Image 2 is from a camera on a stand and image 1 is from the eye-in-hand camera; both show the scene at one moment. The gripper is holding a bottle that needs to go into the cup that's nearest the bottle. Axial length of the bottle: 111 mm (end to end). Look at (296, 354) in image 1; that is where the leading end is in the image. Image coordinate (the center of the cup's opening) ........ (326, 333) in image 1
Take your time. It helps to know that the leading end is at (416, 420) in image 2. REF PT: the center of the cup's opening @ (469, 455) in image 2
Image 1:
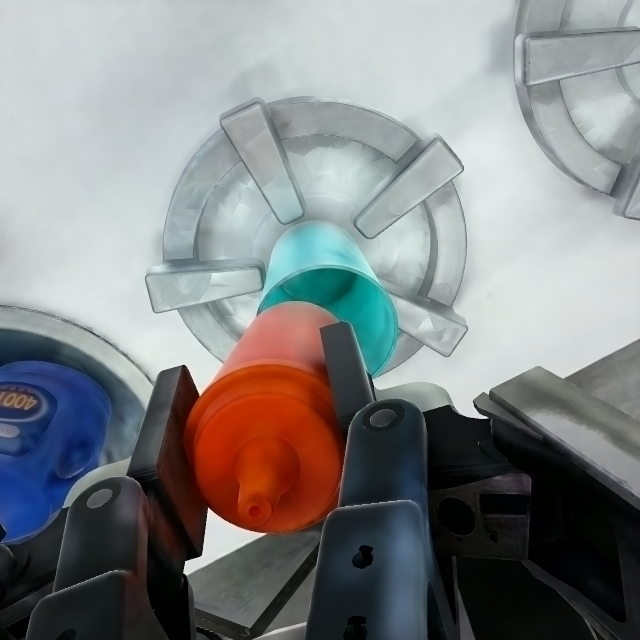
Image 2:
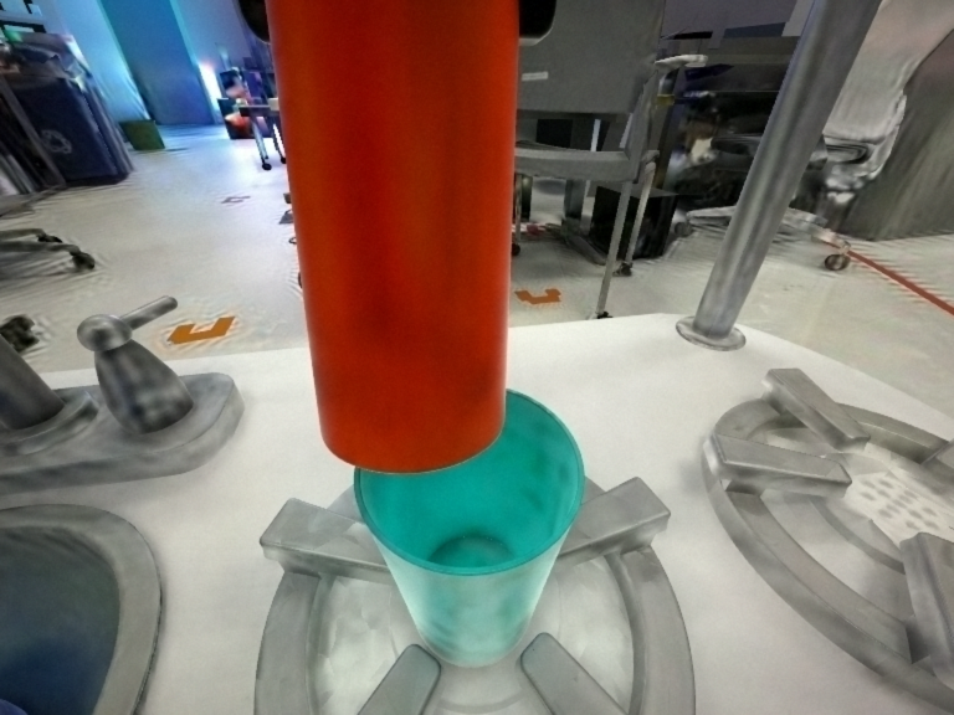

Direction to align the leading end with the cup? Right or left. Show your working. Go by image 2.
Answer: Leading end at (416, 420), cup at (469, 455)
Gap along the axis ≈ 9.7 mm
Pushed straight in, it lands at (420, 452)
Its miss has a component of 49.0 px left
Scale that way ≈ 4.62 px/mm
Offset = 49.0 / 4.62 = 10.6 mm
So: Right

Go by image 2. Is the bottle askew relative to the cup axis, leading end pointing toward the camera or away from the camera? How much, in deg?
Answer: Toward, 15°

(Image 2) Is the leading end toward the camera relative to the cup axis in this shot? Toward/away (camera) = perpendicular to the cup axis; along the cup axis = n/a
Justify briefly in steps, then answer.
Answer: Image 2: leading end at (416, 420), cup at (469, 455)
Image 1: leading end at (296, 354), cup at (326, 333)
Let g be the gap along the axis, d the offset away from image 2's camera, and s the offset to the right in image 2
s ≈ -10.6 mm
In image 2 it looks 7.2 mm out along the axis: 0.63 g + 0.77 d + 0.08 s = 7.2
In image 1 it looks 5.4 mm out along the axis: 0.44 g - 0.85 d - 0.29 s = 5.4
Solving: g = 9.9 mm, d = 2.4 mm
So: No

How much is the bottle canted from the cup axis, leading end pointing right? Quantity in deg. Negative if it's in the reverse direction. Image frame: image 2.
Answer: -3
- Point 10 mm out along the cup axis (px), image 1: (328, 346)
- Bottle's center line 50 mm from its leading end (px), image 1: (286, 402)
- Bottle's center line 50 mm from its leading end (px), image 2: (402, 140)
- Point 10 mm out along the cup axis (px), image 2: (469, 423)
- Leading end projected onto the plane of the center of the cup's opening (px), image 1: (295, 341)

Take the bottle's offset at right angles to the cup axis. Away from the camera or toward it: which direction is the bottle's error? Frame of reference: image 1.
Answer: Away from the camera.
